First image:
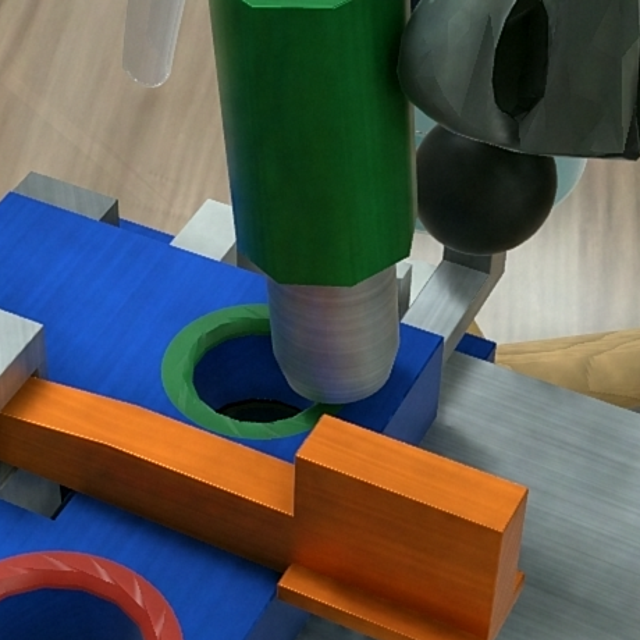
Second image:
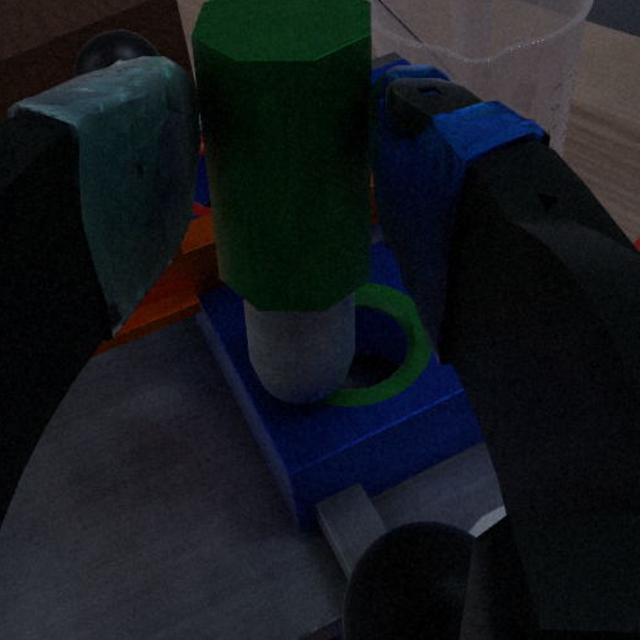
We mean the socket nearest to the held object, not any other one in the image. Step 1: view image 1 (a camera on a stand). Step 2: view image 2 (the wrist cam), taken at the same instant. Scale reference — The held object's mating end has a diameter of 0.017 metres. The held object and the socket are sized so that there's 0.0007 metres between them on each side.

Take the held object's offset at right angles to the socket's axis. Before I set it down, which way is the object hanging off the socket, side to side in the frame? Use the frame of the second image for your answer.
Left
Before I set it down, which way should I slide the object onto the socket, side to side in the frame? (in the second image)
Right
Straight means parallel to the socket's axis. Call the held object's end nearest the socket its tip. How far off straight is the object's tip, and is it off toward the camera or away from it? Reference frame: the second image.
2°, toward the camera
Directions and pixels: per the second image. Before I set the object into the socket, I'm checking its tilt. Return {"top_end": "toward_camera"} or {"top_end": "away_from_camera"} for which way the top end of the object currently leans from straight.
{"top_end": "away_from_camera"}
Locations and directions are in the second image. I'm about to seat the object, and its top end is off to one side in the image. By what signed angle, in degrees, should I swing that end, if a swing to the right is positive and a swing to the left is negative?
-5°
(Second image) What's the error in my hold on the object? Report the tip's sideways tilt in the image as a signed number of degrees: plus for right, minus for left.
-5°
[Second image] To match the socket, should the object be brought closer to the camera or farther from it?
Farther
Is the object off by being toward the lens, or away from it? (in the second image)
Toward the lens, 6.2 mm.
